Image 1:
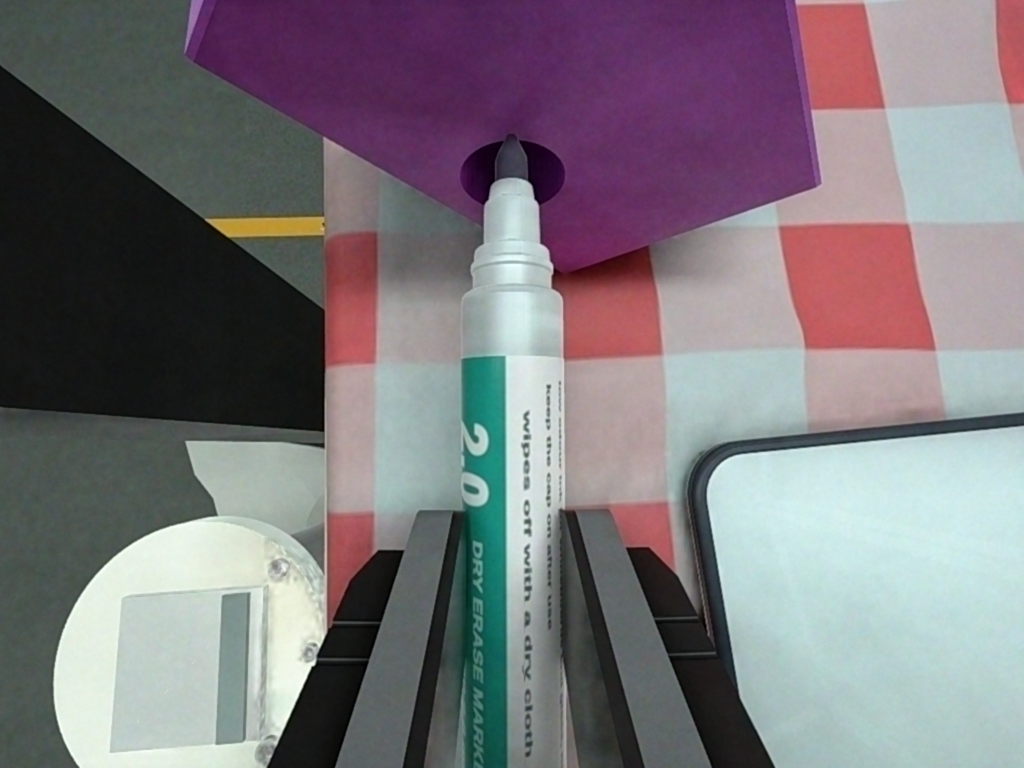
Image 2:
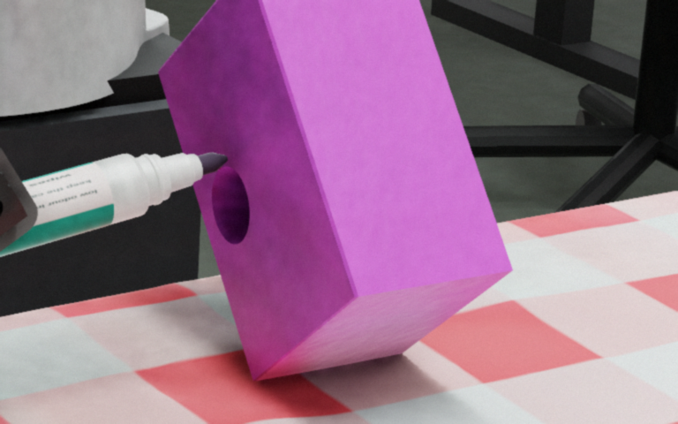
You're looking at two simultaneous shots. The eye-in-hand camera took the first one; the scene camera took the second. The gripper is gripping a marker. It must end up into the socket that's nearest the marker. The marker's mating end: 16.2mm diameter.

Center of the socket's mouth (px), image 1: [512, 179]
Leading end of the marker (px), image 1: [511, 135]
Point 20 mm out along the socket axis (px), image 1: [513, 277]
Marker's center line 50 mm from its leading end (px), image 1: [512, 446]
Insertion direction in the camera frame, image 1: [-0.01, -0.99, 0.15]
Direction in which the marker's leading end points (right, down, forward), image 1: [0.00, -1.00, 0.01]
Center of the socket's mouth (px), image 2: [230, 205]
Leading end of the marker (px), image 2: [226, 158]
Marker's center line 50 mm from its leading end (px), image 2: [48, 208]
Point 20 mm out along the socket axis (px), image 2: [161, 215]
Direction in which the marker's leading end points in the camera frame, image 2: [0.86, -0.26, 0.45]
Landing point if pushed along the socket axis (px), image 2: [231, 157]
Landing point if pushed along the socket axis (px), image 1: [511, 126]
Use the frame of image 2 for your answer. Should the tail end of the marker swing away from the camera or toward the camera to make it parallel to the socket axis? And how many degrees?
Toward, 3°
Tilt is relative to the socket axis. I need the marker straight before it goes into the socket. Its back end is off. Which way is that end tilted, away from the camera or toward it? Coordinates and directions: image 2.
Away from the camera.
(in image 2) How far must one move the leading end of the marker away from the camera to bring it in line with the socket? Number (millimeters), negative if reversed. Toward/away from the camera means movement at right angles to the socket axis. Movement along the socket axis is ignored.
4.4
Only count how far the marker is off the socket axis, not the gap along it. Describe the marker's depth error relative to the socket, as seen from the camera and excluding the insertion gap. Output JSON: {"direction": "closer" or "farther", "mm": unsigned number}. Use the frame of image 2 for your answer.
{"direction": "closer", "mm": 4.4}
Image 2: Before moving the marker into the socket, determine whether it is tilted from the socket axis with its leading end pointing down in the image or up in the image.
Up
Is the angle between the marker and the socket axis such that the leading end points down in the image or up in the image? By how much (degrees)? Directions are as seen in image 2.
Up, 8°
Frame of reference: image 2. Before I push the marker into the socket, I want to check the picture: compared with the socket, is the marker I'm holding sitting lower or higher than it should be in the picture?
higher
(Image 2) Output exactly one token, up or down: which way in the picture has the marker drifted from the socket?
up
